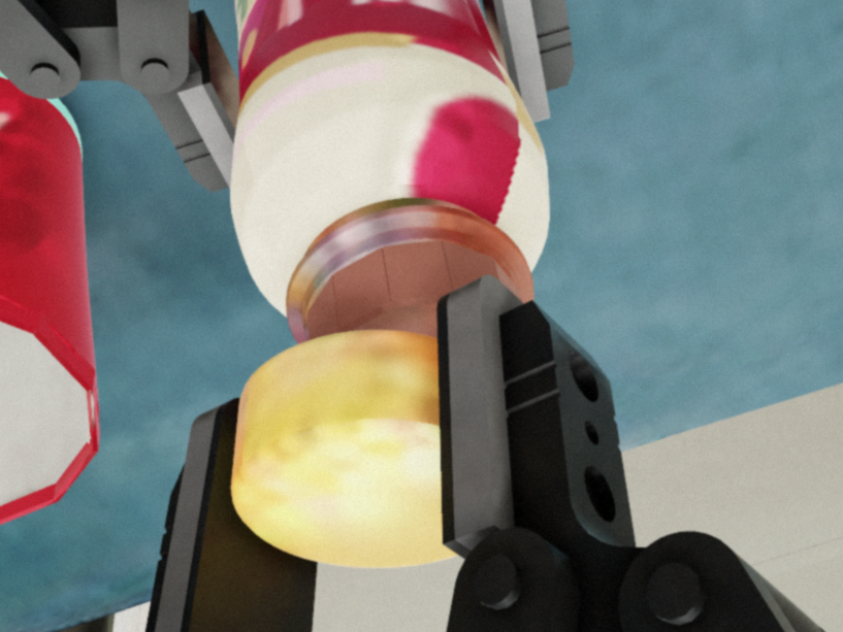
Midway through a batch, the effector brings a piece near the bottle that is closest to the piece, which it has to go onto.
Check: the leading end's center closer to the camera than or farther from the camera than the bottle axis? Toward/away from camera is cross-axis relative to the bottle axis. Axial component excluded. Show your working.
Leading end at [377, 406], bottle at [424, 379]
Gap along the axis ≈ 4.9 mm
Pushed straight on, it lands at [373, 381]
Its miss has a component of 7.1 px closer to the camera
Scale that way ≈ 4.79 px/mm
Offset = 7.1 / 4.79 = 1.5 mm
Final answer: closer
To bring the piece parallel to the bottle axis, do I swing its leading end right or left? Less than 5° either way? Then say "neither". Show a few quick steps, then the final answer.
Leading end at [377, 406]
10 mm back along its center line: [376, 467]
If it were straight, that would be at [385, 460]
The difference has a component of 10.9 px left
At about 7.43 px/mm, that's 10.9 / 7.43 = 1.5 mm
Its rear end leans asin(1.5 / 10) = 9° that way, so its leading end points right
Final answer: left
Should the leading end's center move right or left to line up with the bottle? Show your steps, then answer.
Leading end at [377, 406], bottle at [424, 379]
Gap along the axis ≈ 4.9 mm
Pushed straight on, it lands at [373, 381]
Its miss has a component of 50.7 px left
Scale that way ≈ 6.89 px/mm
Offset = 50.7 / 6.89 = 7.4 mm
Final answer: right
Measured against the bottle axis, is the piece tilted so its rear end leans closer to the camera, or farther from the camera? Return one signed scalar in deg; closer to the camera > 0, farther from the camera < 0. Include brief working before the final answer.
Leading end at [377, 406]
10 mm back along its center line: [376, 467]
If it were straight, that would be at [385, 460]
The difference has a component of 5.6 px farther from the camera
At about 4.82 px/mm, that's 5.6 / 4.82 = 1.2 mm
Its rear end leans asin(1.2 / 10) = 7° that way, so its leading end points closer to the camera
Final answer: -7
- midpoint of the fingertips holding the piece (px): [374, 411]
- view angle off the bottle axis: 46°
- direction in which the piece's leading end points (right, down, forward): [0.02, -0.73, 0.68]
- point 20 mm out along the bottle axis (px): [446, 488]
